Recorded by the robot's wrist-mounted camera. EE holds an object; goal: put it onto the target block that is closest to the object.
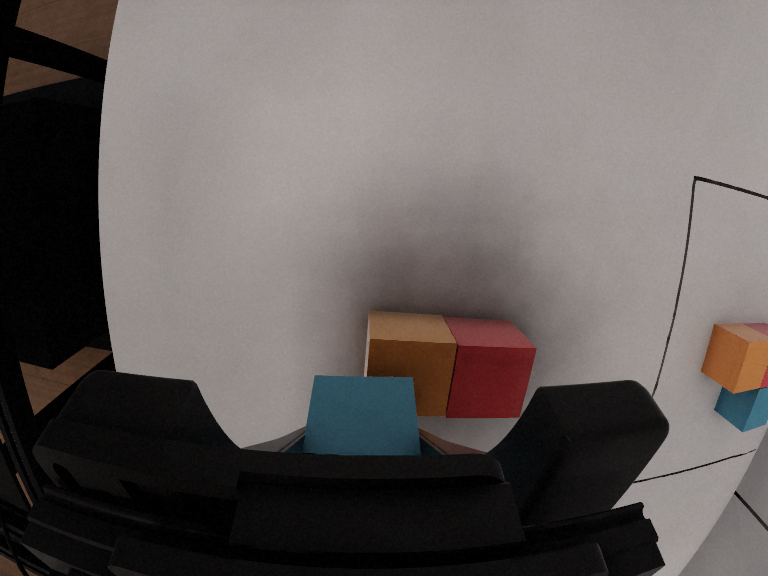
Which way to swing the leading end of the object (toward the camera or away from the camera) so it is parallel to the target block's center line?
Away
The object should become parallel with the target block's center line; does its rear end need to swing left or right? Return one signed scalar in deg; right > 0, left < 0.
2
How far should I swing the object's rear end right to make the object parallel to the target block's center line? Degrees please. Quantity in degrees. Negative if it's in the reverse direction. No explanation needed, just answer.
2
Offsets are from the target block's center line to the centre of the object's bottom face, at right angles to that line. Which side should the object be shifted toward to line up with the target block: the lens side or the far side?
the lens side
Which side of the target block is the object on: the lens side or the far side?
the far side
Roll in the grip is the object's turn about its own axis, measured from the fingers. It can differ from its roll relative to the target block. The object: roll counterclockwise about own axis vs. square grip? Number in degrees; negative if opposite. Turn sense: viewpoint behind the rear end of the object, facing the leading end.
1
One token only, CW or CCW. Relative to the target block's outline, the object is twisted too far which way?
CCW
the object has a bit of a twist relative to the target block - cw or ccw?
ccw
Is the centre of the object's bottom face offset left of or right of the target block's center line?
Left
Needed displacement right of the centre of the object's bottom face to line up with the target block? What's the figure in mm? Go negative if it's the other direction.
21.8
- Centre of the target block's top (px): [409, 380]
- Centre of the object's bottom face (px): [363, 409]
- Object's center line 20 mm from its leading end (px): [362, 445]
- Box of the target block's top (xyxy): [363, 337, 457, 417]
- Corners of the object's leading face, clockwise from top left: [314, 374], [412, 376], [405, 438], [321, 436]
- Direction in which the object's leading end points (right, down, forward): [-0.02, -0.49, 0.87]
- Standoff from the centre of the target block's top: 15.3 mm
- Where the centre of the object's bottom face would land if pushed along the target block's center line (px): [363, 392]
